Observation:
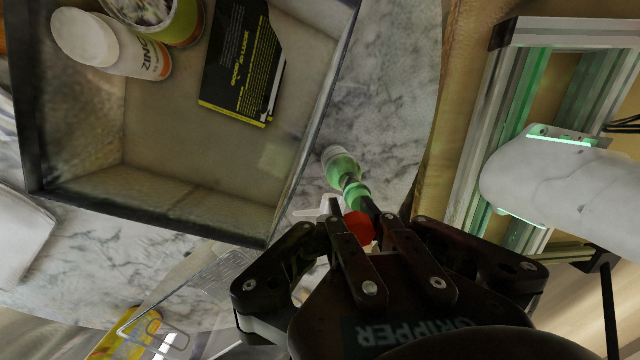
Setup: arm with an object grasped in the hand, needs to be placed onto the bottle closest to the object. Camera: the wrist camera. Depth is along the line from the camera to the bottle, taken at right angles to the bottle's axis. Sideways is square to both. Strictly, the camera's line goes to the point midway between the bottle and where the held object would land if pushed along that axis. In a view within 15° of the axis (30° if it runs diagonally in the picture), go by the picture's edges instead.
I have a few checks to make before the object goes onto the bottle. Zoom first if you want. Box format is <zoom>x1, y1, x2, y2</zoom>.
<zoom>280, 170, 380, 270</zoom>
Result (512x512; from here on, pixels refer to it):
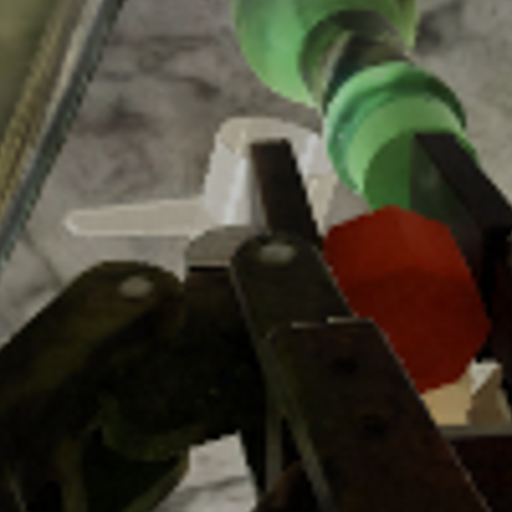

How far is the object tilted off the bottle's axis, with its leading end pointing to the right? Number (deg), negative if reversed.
+2

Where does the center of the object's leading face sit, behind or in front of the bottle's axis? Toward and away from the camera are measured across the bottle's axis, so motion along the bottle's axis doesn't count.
in front

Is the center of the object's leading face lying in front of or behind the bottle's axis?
in front

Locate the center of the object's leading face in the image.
(384,276)

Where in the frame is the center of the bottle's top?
(422,179)

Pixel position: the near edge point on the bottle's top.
(398,132)

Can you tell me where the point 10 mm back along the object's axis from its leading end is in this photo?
(401,320)

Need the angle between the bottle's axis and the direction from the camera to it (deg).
34°

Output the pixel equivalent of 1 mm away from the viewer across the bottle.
4.7

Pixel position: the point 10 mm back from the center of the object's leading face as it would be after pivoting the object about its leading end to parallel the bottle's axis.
(403,318)

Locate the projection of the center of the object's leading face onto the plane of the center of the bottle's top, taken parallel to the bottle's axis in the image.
(338,171)

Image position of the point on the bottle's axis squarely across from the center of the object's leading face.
(485,285)
